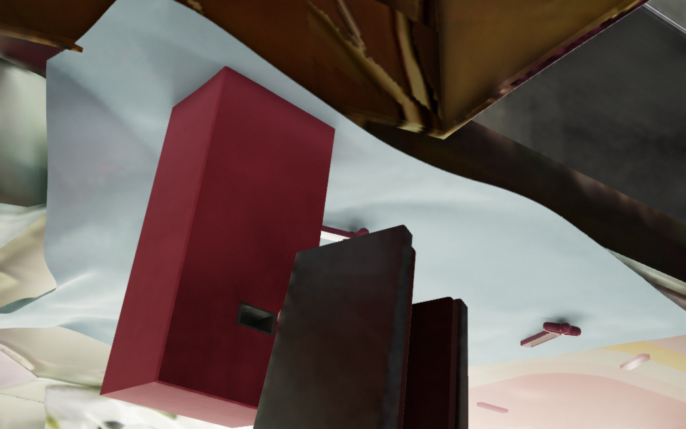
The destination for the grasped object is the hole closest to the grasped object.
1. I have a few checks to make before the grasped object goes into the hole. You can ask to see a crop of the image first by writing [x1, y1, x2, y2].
[220, 280, 320, 380]
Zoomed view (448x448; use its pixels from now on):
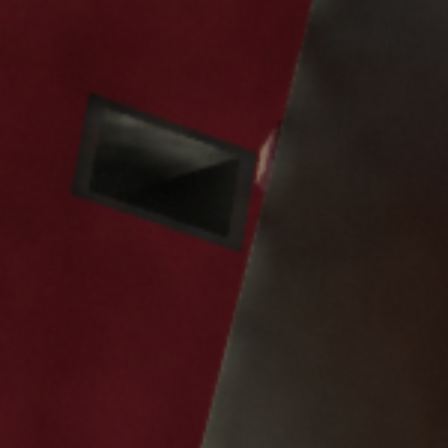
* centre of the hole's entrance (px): [166, 173]
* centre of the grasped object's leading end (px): [276, 184]
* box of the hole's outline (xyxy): [88, 107, 240, 238]
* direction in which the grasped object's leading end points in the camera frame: [-0.86, 0.28, 0.42]
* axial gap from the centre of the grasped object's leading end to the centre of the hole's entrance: 8.7 mm
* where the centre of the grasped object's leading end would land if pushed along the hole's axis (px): [176, 213]
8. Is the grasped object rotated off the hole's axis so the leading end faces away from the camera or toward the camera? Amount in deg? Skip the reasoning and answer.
toward, 21°
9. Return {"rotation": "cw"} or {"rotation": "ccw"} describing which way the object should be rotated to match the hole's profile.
{"rotation": "ccw"}
